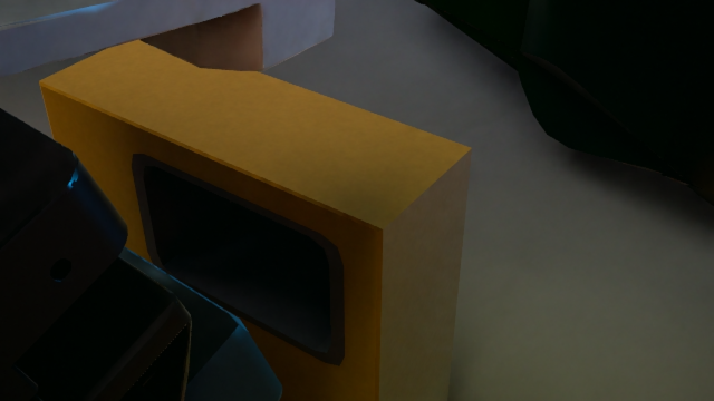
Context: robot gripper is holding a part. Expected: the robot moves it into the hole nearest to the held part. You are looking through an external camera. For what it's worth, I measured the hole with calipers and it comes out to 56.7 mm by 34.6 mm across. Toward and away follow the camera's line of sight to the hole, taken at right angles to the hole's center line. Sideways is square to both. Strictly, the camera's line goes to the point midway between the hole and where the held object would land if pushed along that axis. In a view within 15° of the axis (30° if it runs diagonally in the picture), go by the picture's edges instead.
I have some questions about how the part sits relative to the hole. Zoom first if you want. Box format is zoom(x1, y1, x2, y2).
zoom(60, 41, 420, 401)
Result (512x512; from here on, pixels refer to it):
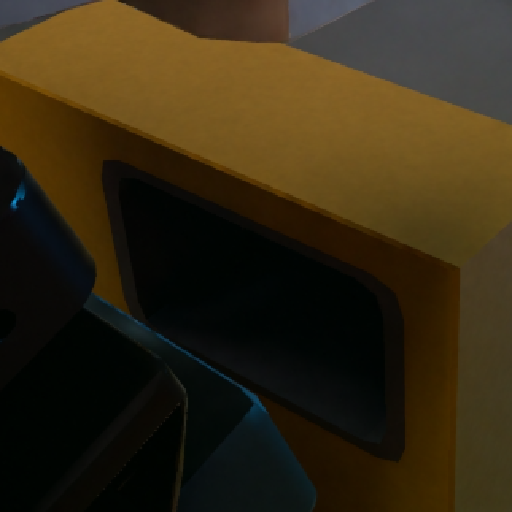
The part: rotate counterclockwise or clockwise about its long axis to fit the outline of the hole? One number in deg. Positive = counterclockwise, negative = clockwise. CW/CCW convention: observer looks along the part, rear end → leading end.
-2.5
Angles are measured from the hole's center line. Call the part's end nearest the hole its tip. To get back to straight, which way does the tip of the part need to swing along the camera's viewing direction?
Away from the camera
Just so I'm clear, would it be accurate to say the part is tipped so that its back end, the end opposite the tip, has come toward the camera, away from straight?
No
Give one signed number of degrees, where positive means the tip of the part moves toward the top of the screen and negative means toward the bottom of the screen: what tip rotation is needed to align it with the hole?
-8.7
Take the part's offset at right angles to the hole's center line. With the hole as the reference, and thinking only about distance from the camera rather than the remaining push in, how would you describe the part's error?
Closer to the camera than the target
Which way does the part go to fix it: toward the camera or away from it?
Away from the camera, 1.7 mm.
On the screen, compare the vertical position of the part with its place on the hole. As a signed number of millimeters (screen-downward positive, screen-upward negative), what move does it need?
-1.1 mm
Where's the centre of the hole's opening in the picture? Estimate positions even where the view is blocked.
[248, 308]
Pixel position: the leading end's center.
[180, 370]
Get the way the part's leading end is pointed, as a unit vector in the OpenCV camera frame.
[0.60, -0.69, 0.40]
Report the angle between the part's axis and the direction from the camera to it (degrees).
79.1°
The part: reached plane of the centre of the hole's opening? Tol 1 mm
No
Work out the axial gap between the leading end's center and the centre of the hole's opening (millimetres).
17.8 mm
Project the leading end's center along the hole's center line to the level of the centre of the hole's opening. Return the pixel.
[256, 310]
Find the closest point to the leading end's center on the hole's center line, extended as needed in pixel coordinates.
[172, 368]
